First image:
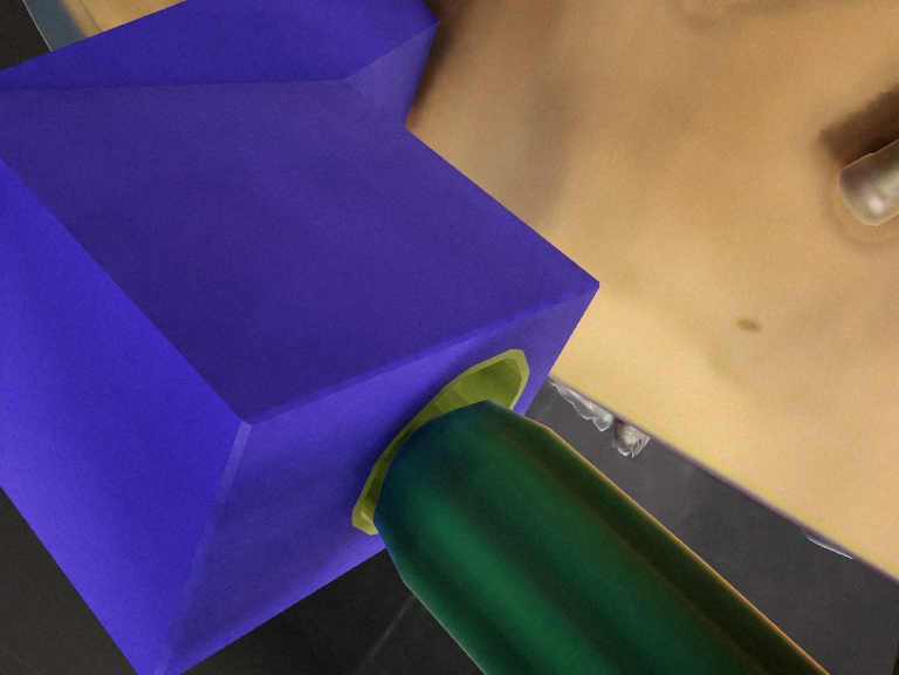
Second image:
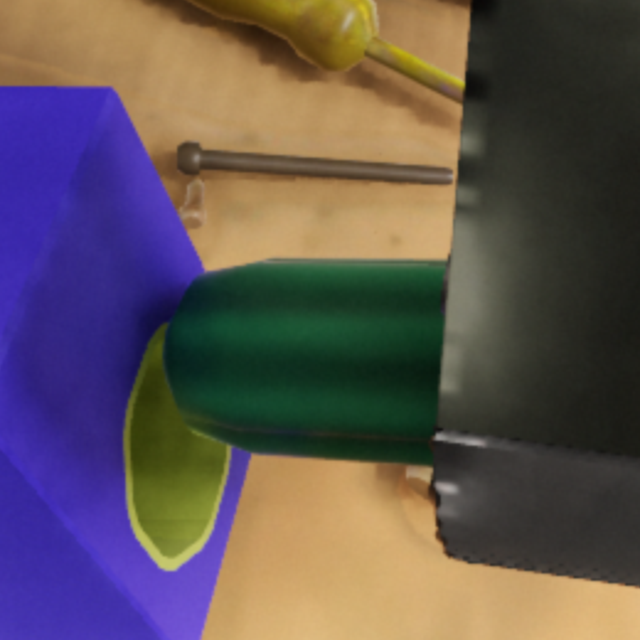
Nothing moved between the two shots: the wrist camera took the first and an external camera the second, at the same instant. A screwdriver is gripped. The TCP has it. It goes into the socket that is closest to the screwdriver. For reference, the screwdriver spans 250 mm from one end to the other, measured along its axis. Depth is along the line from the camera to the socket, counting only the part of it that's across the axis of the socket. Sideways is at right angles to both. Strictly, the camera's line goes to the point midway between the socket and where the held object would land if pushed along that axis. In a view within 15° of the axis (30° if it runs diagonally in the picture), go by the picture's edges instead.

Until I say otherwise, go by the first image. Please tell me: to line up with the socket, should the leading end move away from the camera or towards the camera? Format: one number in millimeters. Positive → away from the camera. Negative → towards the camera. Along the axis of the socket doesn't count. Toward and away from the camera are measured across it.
11
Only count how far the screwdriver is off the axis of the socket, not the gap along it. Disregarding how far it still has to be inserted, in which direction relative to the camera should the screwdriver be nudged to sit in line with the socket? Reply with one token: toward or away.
away
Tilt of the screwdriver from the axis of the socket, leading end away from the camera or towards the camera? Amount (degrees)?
1 degree towards
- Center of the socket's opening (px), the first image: (445, 444)
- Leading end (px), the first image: (419, 446)
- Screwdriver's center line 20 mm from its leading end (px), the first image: (549, 575)
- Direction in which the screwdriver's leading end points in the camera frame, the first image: [-0.69, -0.63, 0.36]
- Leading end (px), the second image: (181, 351)
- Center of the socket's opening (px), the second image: (182, 441)
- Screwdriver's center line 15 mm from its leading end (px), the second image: (308, 357)
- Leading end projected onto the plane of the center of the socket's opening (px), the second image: (168, 351)
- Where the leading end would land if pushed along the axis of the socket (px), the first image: (409, 437)
